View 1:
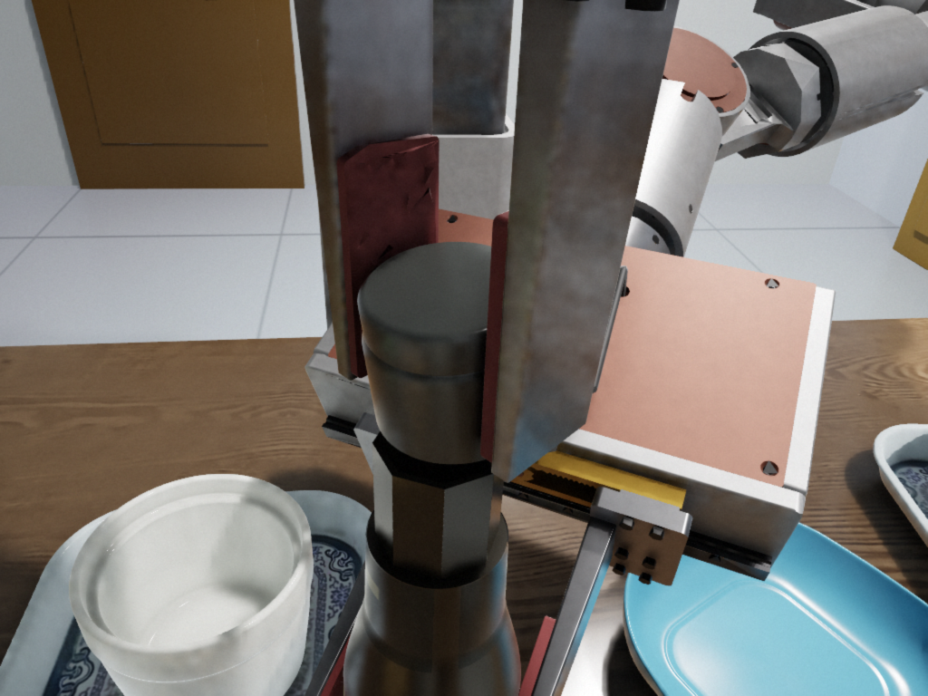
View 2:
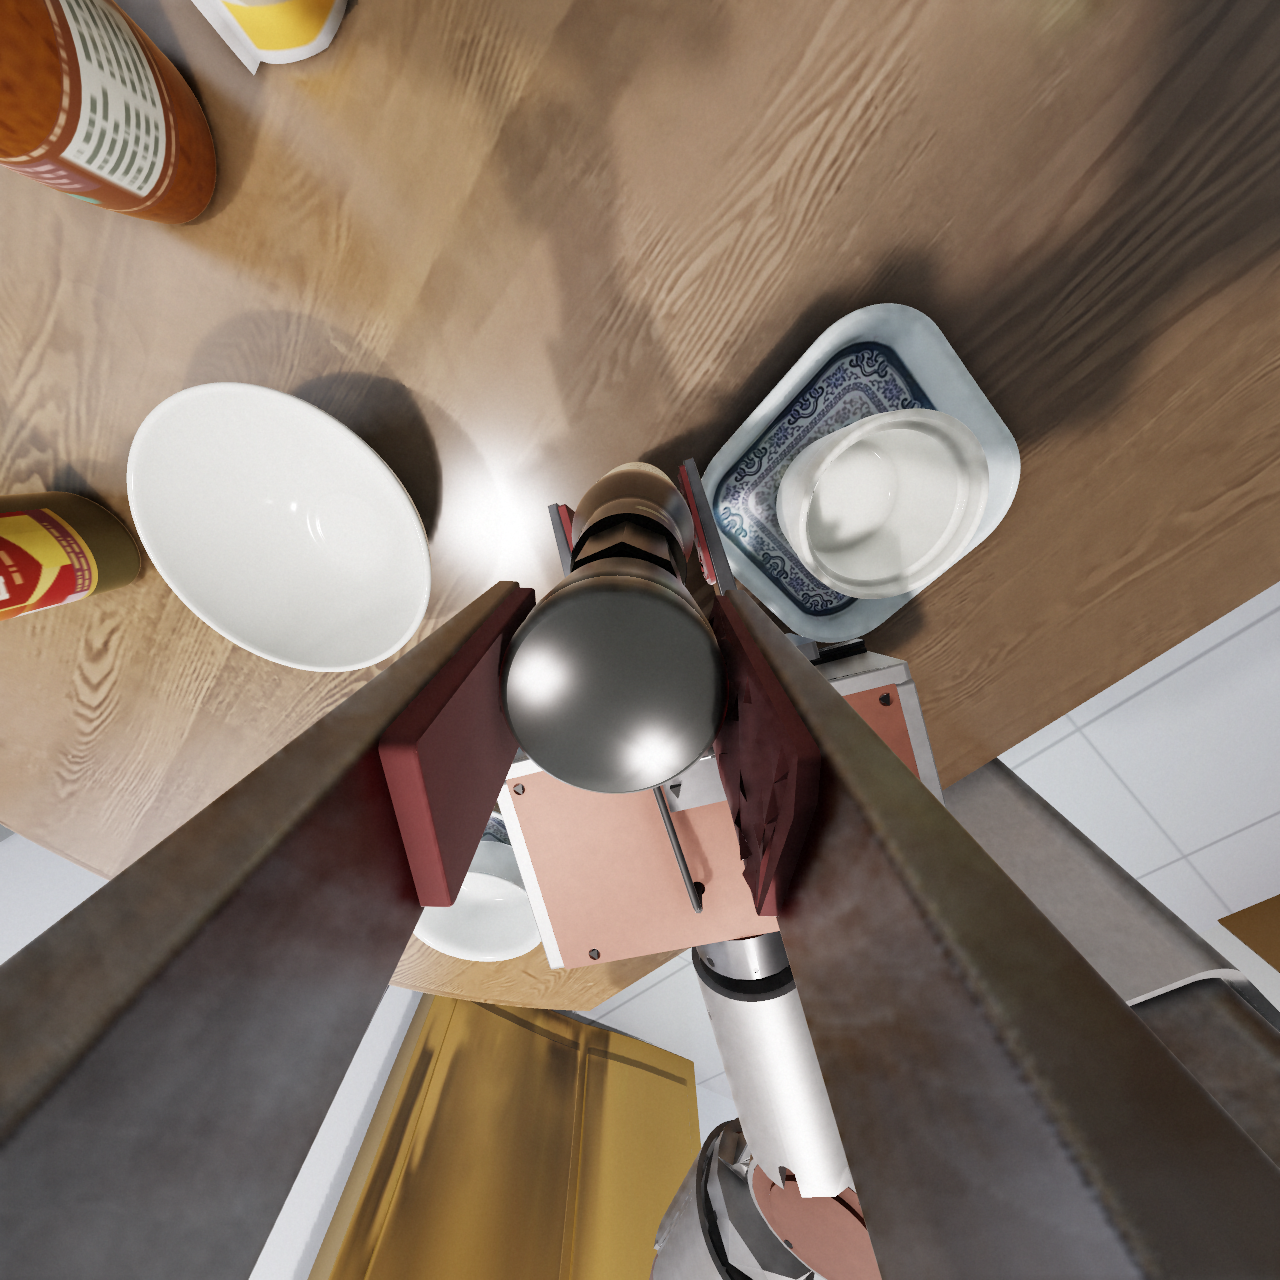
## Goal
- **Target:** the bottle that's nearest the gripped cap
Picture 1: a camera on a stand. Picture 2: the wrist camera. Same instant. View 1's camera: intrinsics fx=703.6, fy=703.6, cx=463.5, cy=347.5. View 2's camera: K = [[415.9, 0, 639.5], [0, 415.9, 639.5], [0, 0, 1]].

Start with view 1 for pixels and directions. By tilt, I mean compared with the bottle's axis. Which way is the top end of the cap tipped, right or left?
It's tipped left.
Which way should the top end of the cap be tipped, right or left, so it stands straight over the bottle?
It should be tipped right.
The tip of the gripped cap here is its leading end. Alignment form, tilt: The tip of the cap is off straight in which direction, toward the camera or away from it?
The tip is off straight by 6° away from the camera.
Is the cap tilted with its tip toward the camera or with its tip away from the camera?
It's tilted 6° with its tip away from the camera.
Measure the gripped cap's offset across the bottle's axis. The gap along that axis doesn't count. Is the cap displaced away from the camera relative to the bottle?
Yes
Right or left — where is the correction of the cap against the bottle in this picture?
Left
